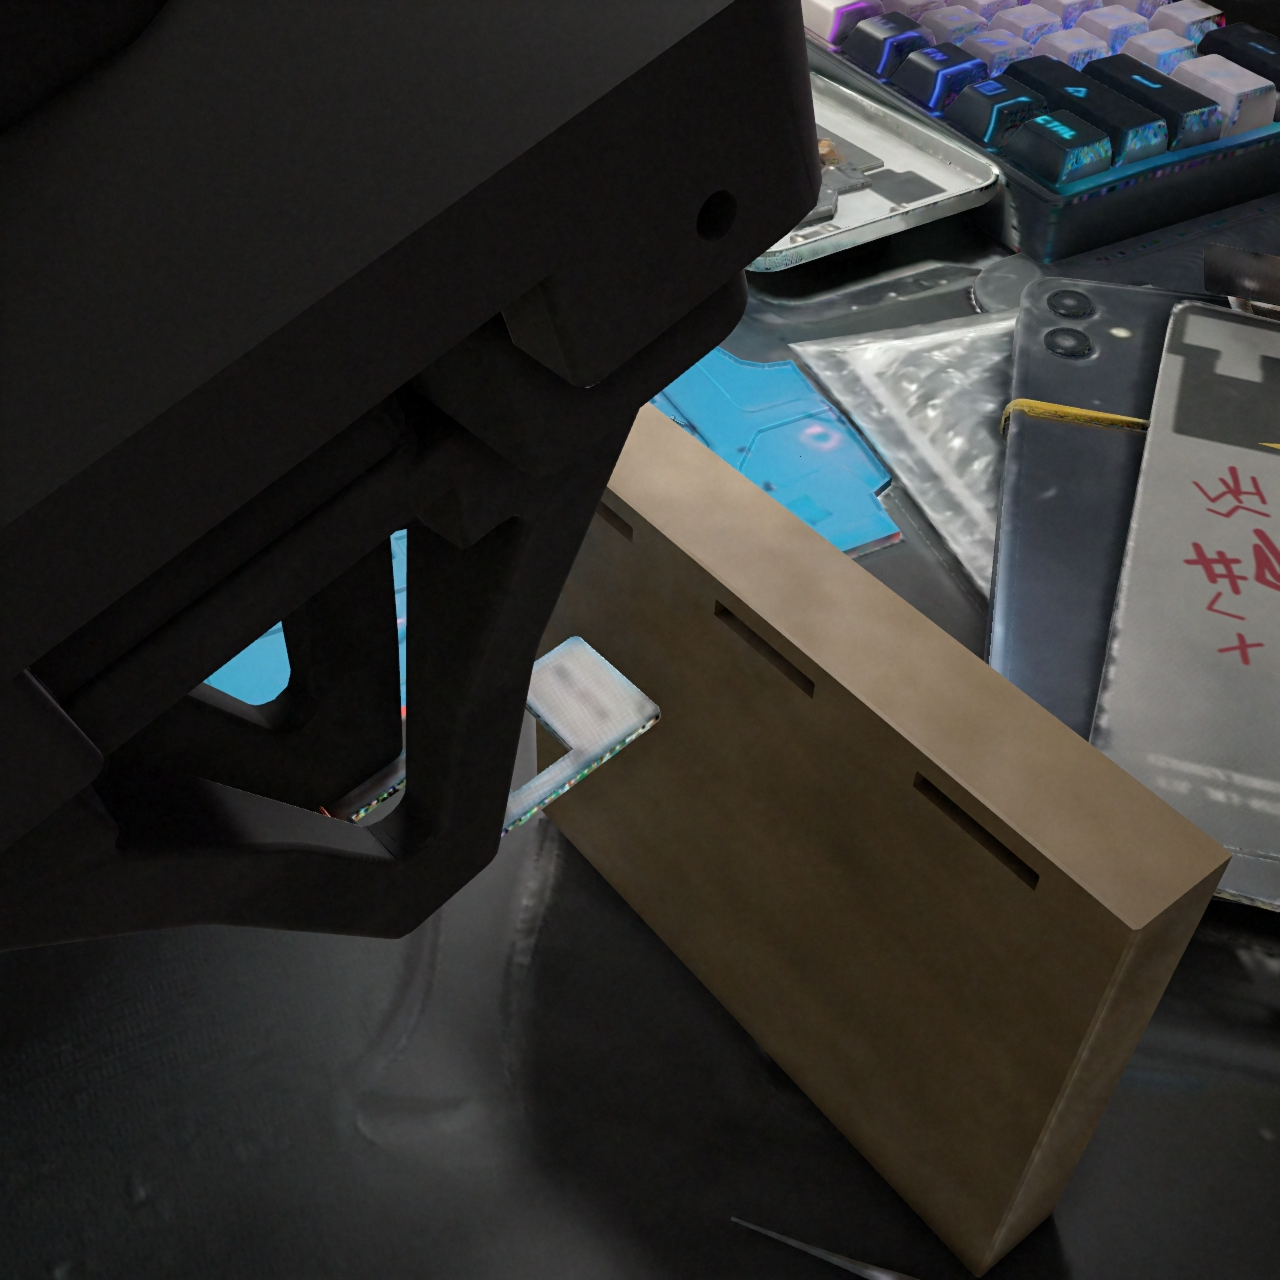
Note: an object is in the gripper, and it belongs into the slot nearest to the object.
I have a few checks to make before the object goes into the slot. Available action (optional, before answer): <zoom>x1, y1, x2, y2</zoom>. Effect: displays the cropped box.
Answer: <zoom>430, 470, 950, 990</zoom>
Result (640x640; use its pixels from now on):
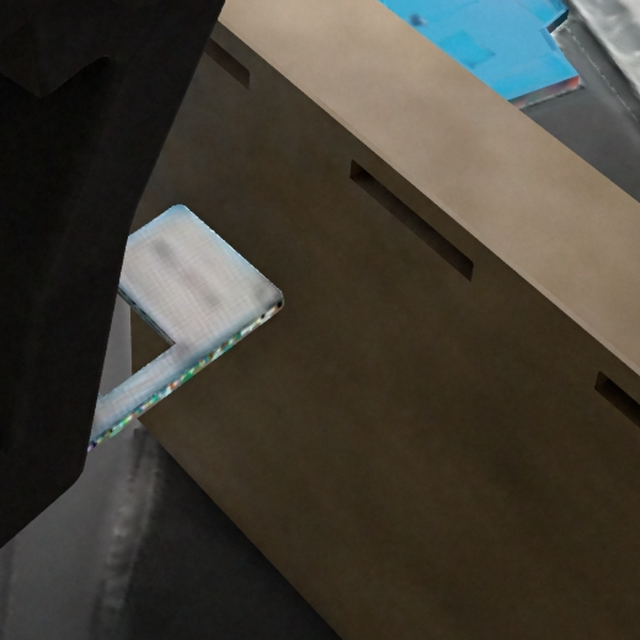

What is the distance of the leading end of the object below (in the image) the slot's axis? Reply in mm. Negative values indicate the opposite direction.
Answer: -5.5

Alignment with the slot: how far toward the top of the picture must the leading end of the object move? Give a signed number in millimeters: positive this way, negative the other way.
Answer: -5.5

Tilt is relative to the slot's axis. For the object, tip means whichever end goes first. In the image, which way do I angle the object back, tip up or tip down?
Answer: Tip down

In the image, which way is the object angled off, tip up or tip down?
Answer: Tip up

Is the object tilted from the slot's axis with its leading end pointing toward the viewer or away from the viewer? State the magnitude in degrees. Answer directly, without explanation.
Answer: 8° toward

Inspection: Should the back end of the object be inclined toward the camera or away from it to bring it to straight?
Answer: The back end should be inclined 8° toward the camera.

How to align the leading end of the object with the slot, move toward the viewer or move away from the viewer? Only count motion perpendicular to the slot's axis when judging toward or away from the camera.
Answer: Toward

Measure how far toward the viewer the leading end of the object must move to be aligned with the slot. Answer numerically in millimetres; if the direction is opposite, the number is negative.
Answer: 3.1
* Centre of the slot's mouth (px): [409, 218]
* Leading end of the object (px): [234, 250]
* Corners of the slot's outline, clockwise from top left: [351, 158], [474, 262], [470, 282], [349, 177]
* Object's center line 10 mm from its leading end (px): [149, 308]
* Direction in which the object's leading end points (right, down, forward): [0.78, -0.53, 0.33]
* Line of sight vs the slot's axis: 59°
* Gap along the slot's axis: 16.5 mm
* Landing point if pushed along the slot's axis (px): [368, 177]
